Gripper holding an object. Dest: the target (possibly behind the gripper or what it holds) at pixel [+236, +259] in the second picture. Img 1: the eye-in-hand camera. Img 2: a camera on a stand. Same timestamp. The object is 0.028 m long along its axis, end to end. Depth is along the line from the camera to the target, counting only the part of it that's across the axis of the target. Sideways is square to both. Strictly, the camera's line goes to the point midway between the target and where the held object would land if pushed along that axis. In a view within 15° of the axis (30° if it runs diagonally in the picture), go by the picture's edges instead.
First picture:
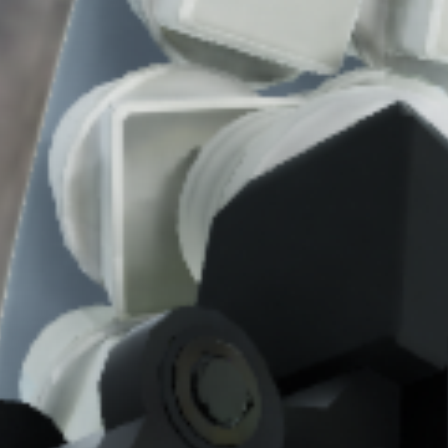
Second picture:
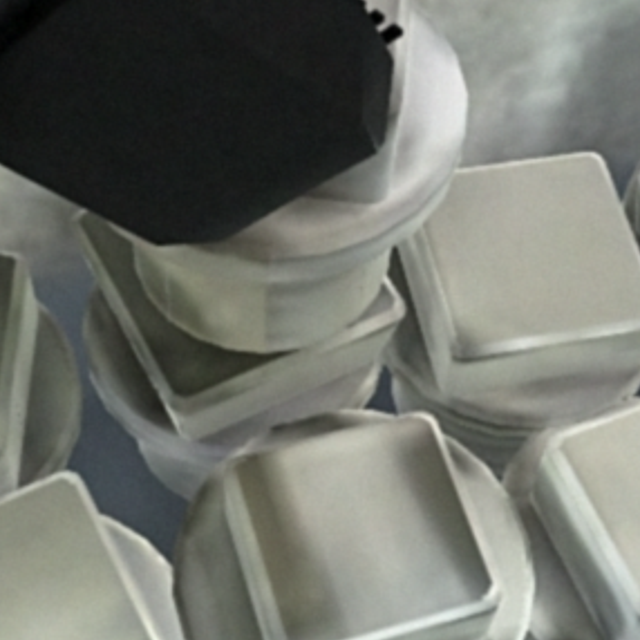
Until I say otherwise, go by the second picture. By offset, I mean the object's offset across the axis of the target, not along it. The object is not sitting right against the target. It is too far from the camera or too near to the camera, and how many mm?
Too near to the camera, by 2.5 mm.

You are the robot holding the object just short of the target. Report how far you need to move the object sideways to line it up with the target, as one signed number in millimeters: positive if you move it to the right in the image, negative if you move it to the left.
-2.0 mm
